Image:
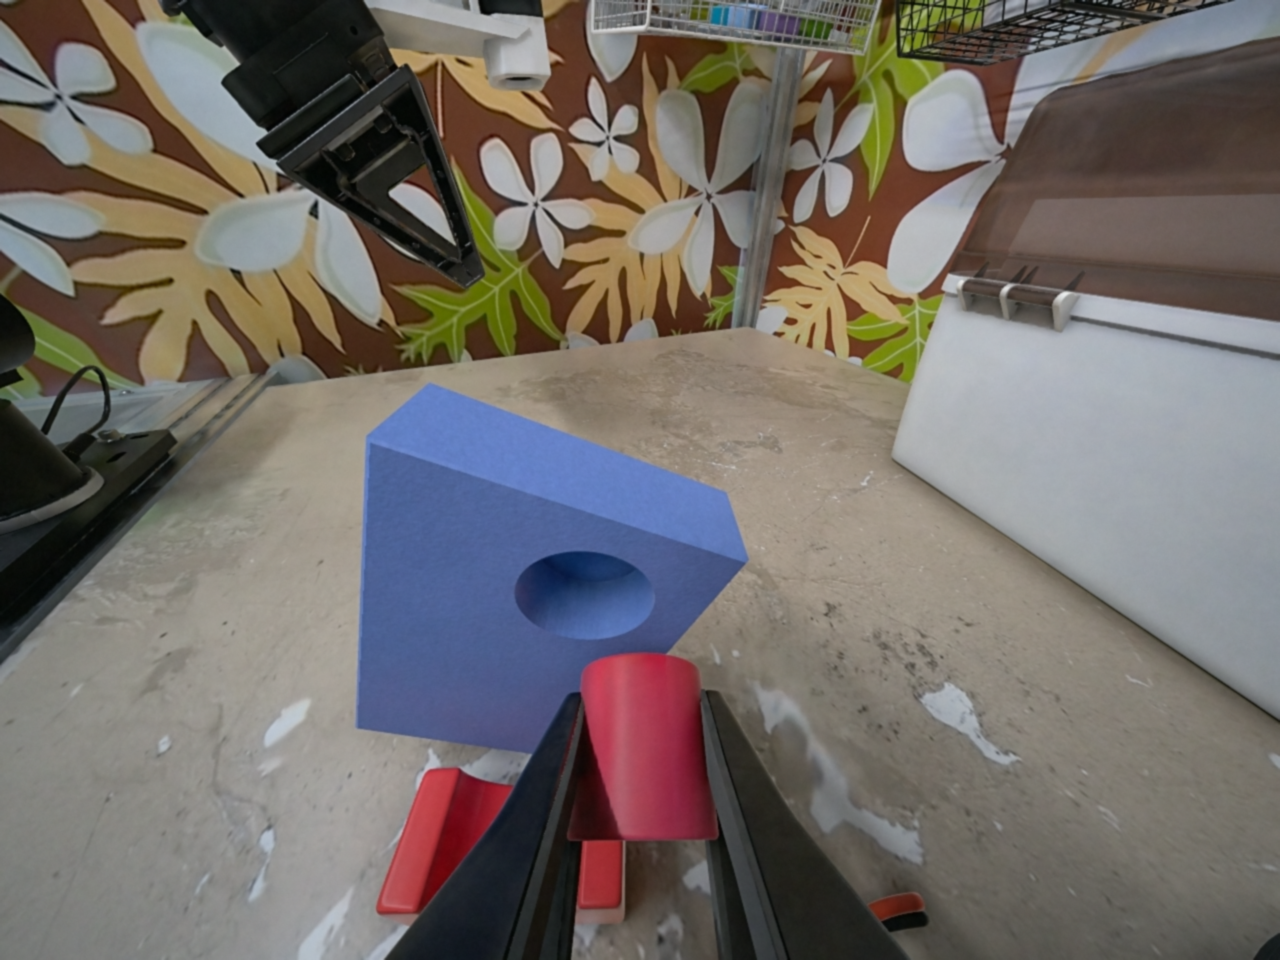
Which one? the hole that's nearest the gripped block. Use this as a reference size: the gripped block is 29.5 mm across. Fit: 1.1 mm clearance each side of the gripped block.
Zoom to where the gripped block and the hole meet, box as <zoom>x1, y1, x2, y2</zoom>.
<zoom>360, 490, 810, 940</zoom>
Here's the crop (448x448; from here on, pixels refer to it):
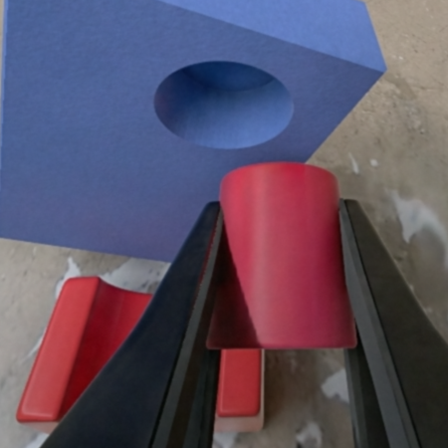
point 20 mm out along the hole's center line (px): x=213, y=199
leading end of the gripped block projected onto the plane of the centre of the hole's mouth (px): x=279, y=160
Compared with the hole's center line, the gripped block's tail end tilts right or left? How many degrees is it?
right, 0.2 degrees
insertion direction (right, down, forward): [-0.02, -0.58, 0.81]
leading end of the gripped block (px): x=280, y=182
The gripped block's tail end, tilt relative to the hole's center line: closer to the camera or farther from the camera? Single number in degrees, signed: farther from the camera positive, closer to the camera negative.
10.8
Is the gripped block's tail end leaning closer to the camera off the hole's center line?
no
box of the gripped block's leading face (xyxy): [220, 160, 338, 199]
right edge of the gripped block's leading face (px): x=338, y=182
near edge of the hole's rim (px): x=222, y=60
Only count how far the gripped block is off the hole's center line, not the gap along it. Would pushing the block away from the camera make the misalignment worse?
Yes
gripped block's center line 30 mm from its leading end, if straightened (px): x=283, y=342
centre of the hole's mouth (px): x=224, y=109
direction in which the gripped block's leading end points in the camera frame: [-0.01, -0.72, 0.69]
